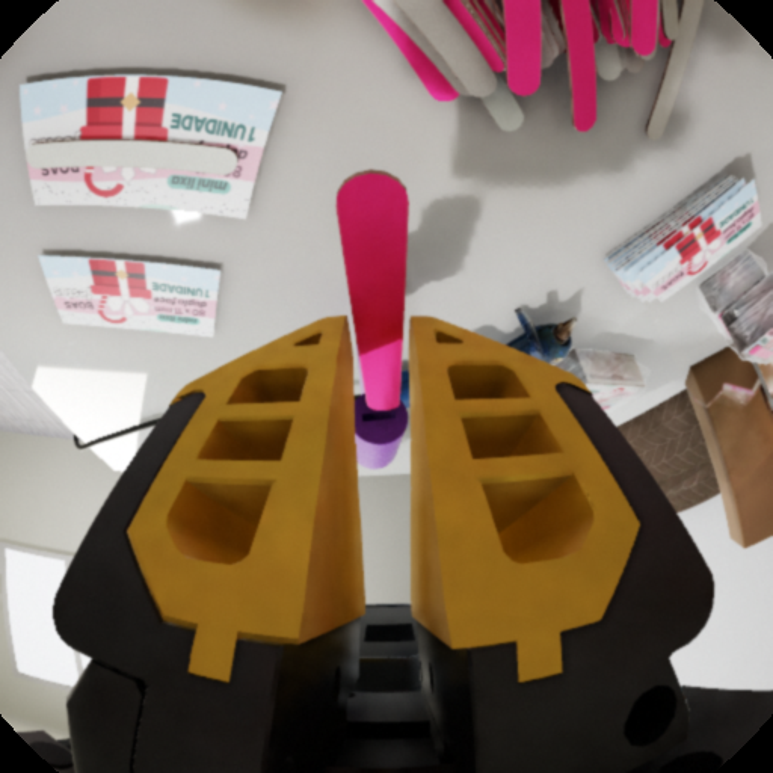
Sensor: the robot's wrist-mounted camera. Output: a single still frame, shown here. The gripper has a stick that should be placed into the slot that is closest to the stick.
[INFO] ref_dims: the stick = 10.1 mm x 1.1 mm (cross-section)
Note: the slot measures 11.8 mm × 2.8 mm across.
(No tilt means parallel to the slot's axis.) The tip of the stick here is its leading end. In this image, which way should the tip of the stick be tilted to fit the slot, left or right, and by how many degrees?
Left, 5 degrees
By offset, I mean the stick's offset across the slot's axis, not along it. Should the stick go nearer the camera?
No
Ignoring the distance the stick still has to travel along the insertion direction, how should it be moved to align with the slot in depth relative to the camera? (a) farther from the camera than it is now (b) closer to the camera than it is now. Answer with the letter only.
a
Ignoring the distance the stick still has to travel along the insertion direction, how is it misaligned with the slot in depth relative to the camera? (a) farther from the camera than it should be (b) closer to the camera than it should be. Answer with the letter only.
b
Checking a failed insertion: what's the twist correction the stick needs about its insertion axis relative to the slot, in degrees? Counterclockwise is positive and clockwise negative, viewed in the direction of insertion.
6°
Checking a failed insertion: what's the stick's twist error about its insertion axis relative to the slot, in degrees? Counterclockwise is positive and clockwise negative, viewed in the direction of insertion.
-6°
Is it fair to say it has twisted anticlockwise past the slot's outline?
No
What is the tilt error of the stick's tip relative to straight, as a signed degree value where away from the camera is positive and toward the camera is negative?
+2°
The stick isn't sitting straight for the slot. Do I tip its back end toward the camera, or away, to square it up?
Away
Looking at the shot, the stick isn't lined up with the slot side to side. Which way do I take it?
Left
